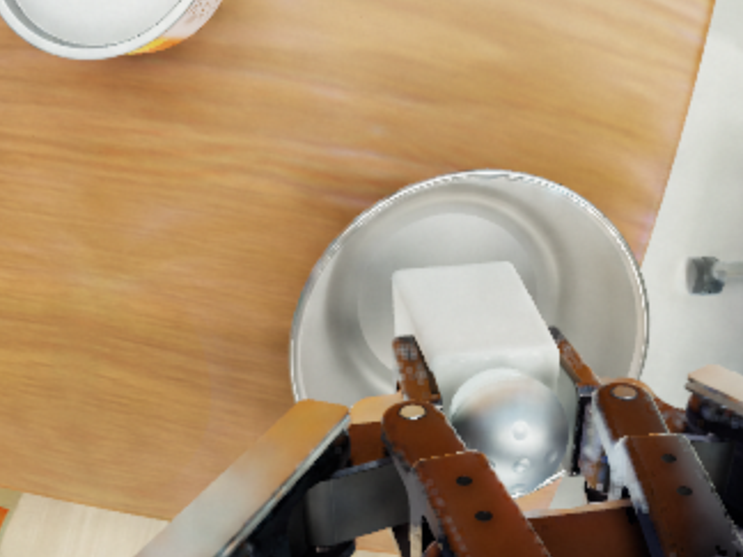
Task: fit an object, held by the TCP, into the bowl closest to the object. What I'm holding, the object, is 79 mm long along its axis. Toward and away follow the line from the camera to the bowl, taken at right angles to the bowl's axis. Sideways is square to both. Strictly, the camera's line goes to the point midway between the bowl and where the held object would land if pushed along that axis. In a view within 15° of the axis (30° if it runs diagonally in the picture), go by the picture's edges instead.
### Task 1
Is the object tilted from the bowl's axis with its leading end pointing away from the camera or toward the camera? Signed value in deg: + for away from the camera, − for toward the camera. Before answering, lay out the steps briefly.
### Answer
Leading end at (454, 322)
50 mm back along its center line: (490, 398)
If it were straight, that would be at (496, 404)
The difference has a component of 7.6 px toward the camera
At about 3.63 px/mm, that's 7.6 / 3.63 = 2.1 mm
Its tail end leans asin(2.1 / 50) = 2° that way, so its leading end points away from the camera
Answer: 2

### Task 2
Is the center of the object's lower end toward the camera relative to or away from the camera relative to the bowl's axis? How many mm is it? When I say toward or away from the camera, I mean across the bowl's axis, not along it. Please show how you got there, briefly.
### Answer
Leading end at (454, 322), bowl at (479, 358)
Gap along the axis ≈ 6.7 mm
Pushed straight in, it lands at (449, 313)
Its miss has a component of 53.7 px toward the camera
Scale that way ≈ 2.89 px/mm
Offset = 53.7 / 2.89 = 18.6 mm
Answer: 18.6 mm toward

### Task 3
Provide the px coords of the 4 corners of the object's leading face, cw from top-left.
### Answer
(390, 269), (512, 259), (512, 371), (397, 381)

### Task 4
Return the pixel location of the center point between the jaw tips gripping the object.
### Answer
(475, 366)

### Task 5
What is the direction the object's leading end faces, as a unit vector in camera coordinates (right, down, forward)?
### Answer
[-0.01, -0.36, 0.93]

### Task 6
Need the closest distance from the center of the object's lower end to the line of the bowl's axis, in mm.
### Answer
18.6
